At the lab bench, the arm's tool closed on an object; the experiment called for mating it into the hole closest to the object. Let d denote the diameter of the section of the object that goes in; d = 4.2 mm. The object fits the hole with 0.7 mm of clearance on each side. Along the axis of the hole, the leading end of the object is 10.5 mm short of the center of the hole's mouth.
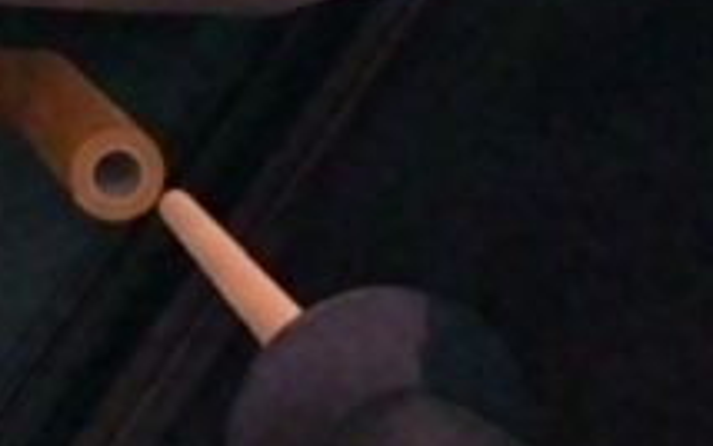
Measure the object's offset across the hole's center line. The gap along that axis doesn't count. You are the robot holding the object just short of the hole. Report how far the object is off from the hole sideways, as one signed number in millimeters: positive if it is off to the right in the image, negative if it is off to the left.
+4 mm
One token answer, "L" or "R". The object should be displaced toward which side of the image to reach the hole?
L
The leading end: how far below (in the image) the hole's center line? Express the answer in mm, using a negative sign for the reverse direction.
1
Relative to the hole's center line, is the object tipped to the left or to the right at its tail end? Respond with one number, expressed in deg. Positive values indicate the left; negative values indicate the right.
1
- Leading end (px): (173, 204)
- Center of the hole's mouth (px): (117, 174)
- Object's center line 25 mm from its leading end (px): (224, 262)
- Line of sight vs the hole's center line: 16°
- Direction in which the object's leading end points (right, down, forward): [-0.27, -0.26, 0.93]
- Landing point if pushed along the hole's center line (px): (153, 184)
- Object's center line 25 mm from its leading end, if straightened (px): (228, 260)
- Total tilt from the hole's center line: 1°
